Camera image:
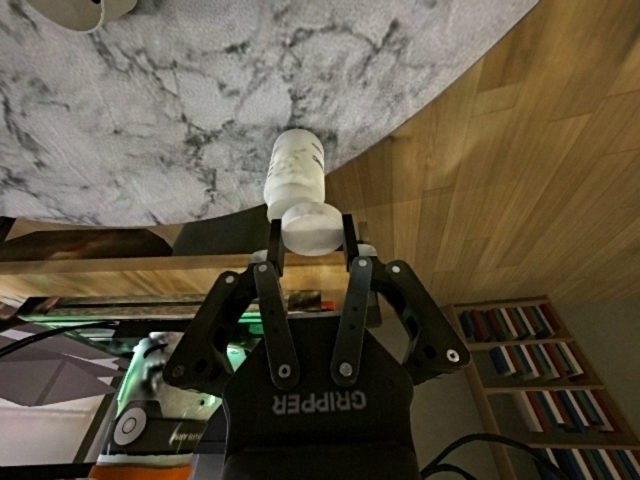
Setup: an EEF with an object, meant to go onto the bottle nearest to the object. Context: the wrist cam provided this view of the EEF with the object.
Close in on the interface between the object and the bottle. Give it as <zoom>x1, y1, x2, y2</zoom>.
<zoom>220, 120, 390, 290</zoom>
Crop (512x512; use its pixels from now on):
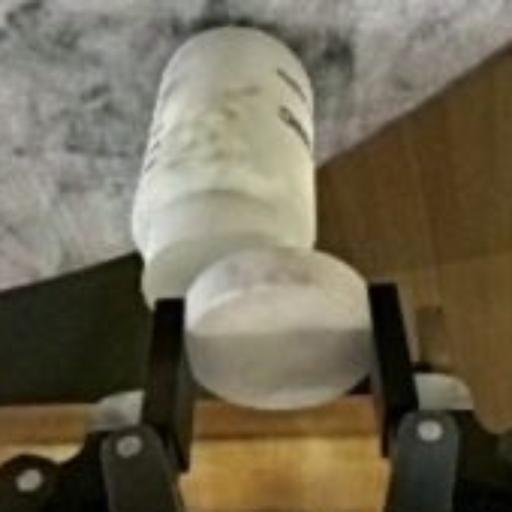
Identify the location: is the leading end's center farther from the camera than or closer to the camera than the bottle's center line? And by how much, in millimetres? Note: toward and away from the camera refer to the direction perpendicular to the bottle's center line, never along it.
6.6 mm closer
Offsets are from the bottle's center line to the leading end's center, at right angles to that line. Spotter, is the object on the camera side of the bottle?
Yes
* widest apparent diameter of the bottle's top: 153 px
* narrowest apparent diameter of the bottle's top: 105 px
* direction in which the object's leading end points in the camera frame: [-0.03, -0.78, 0.62]
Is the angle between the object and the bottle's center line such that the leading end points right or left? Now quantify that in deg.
1.4 degrees left
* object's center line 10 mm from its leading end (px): (280, 346)
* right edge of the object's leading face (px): (372, 319)
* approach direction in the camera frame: [0.00, -0.79, 0.62]
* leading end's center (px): (279, 315)
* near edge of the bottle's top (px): (219, 234)
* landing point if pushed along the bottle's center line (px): (280, 279)
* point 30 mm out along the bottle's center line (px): (210, 384)
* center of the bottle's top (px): (219, 293)
